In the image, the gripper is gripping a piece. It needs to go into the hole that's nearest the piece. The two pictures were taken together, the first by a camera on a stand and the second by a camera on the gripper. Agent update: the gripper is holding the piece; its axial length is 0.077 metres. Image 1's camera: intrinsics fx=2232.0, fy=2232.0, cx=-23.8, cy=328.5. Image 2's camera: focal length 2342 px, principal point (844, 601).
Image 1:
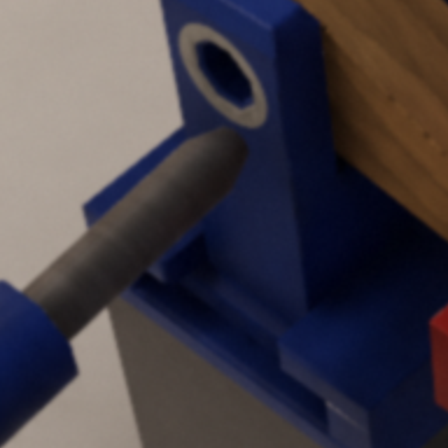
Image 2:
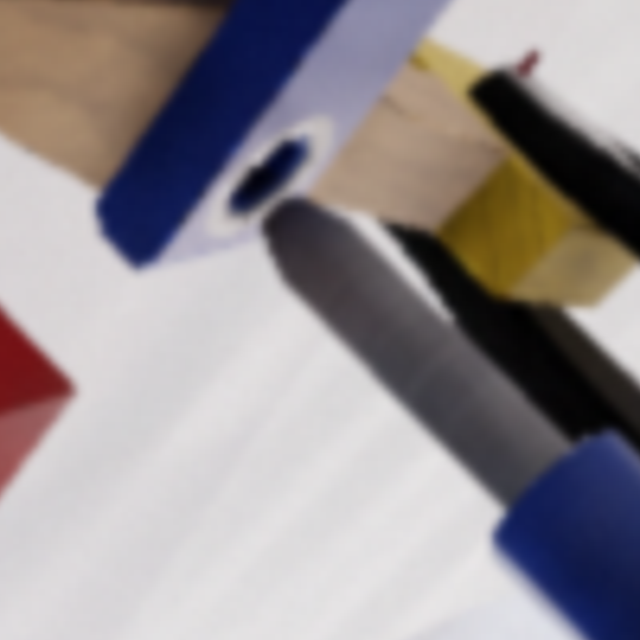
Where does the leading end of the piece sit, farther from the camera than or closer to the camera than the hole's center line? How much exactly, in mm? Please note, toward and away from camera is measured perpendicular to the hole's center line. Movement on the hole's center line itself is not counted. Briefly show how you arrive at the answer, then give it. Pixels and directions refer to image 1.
Image 1: leading end at (235, 140), hole at (223, 75)
Image 2: leading end at (278, 211), hole at (270, 177)
Let g be the gap along the axis, d the offset away from image 1's camera, and s the offset downward in image 1
s ≈ 7.0 mm
In image 1 it looks 3.6 mm out along the axis: 0.91 g + 0.42 d - 0.01 s = 3.6
In image 2 it looks -1.6 mm across the axis (right is positive): 0.99 d + 0.15 s = -1.6
Solving: g = 5.3 mm, d = -2.7 mm
Answer: 2.7 mm closer
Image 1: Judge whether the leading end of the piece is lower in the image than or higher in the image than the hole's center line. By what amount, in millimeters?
7.0 mm lower
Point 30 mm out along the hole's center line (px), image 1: (38, 223)
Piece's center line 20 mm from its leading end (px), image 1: (119, 248)
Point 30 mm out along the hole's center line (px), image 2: (502, 414)
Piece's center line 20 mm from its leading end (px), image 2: (435, 374)
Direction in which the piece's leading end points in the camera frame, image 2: [-0.70, -0.71, 0.09]
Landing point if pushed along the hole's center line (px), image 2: (236, 169)
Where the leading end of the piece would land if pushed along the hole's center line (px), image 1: (267, 115)
